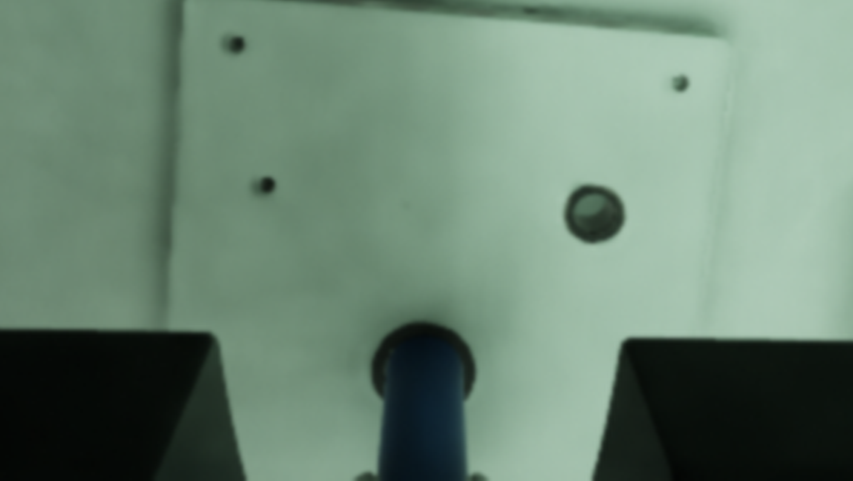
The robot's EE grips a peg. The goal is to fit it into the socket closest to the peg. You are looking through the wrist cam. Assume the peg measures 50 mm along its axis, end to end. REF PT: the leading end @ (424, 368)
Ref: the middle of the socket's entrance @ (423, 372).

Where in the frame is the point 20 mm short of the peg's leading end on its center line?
(423, 433)

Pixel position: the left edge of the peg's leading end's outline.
(386, 368)

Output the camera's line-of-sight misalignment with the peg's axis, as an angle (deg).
33 degrees

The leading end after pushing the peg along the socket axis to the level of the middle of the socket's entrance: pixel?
(424, 363)

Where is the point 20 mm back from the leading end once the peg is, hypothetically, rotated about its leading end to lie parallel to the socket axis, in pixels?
(424, 433)

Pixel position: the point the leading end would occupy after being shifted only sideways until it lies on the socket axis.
(423, 377)

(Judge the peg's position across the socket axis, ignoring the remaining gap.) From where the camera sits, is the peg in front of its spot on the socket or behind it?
in front
